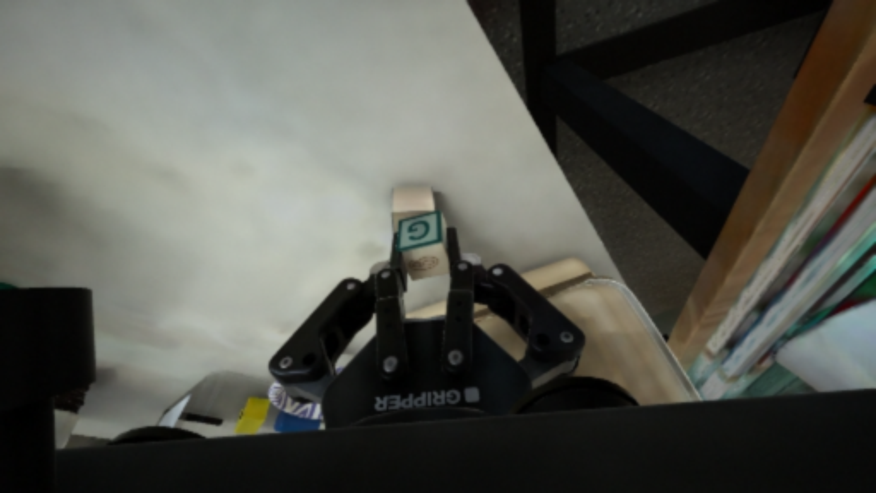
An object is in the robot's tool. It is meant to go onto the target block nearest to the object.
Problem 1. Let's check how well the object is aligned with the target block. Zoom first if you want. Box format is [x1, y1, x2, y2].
[320, 130, 500, 310]
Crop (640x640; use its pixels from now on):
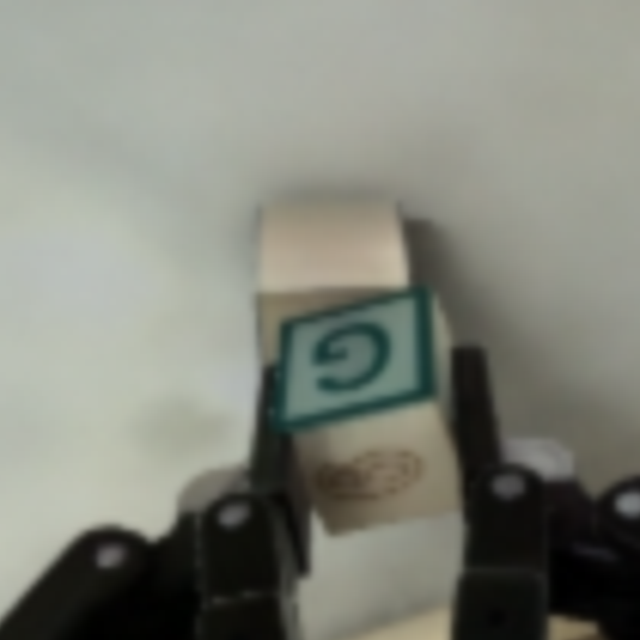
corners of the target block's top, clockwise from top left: (252, 289), (414, 285), (408, 403), (261, 408)
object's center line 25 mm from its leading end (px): (378, 452)

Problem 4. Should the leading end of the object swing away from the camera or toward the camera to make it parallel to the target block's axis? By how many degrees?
away, 3°

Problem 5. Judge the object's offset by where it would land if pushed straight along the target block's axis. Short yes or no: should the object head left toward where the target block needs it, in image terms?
Yes
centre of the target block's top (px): (334, 349)
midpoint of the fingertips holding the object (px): (377, 392)
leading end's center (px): (379, 356)
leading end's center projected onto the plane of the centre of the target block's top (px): (378, 346)

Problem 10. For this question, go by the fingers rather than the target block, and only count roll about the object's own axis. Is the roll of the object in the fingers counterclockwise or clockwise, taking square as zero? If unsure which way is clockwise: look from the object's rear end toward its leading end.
counterclockwise
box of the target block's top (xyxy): [252, 285, 414, 408]

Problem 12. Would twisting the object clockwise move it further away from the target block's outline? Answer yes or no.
No

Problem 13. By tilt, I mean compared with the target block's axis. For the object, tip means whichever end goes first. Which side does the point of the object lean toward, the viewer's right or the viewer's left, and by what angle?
The viewer's right, 5°

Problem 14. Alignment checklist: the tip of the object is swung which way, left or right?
right
